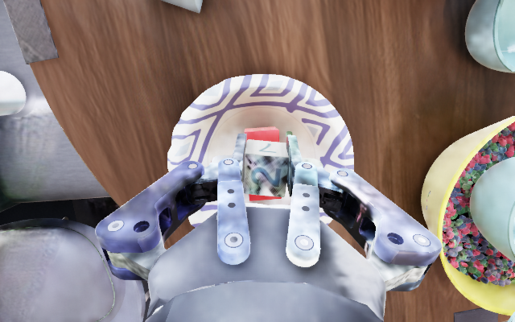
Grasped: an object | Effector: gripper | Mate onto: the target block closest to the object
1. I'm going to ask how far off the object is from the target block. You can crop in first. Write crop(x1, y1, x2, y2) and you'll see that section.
crop(180, 60, 330, 210)
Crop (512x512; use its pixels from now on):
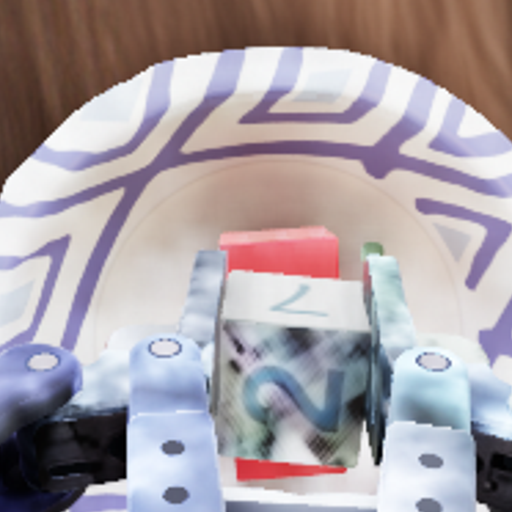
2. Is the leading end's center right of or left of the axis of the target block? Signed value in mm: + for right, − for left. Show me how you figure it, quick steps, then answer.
Leading end at (291, 337), target block at (285, 363)
Gap along the axis ≈ 12.0 mm
Pushed straight on, it lands at (287, 327)
Its miss has a component of 1.5 px right
Scale that way ≈ 4.19 px/mm
Offset = 1.5 / 4.19 = 0.4 mm
Answer: 0.4
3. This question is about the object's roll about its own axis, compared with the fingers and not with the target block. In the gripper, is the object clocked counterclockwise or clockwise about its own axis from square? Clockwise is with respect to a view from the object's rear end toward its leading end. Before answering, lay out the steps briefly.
Across its leading end, its midline runs from (224, 331) to (357, 344)
Square in the fingers, that would run from (224, 334) to (358, 341)
So it's rolled about 3° clockwise
Answer: clockwise
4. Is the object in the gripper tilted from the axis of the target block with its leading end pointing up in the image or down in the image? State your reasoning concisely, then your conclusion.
Leading end at (291, 337)
30 mm back along its center line: (290, 397)
If it were straight, that would be at (302, 370)
The difference has a component of 28.3 px down in the image
At about 5.04 px/mm, that's 28.3 / 5.04 = 5.6 mm
Its rear end leans asin(5.6 / 30) = 11° that way, so its leading end points up in the image
Answer: up
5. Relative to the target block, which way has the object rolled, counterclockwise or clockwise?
clockwise
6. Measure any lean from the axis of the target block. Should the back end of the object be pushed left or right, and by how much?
Right, 4°
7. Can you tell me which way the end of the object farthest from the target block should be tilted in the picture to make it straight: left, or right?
Right
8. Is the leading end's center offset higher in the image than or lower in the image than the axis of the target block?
higher
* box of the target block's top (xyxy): [218, 235, 349, 483]
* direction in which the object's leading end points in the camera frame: [0.03, -0.39, 0.92]
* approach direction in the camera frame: [-0.05, -0.21, 0.98]
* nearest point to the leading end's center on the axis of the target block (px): (289, 375)
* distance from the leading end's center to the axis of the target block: 8.7 mm
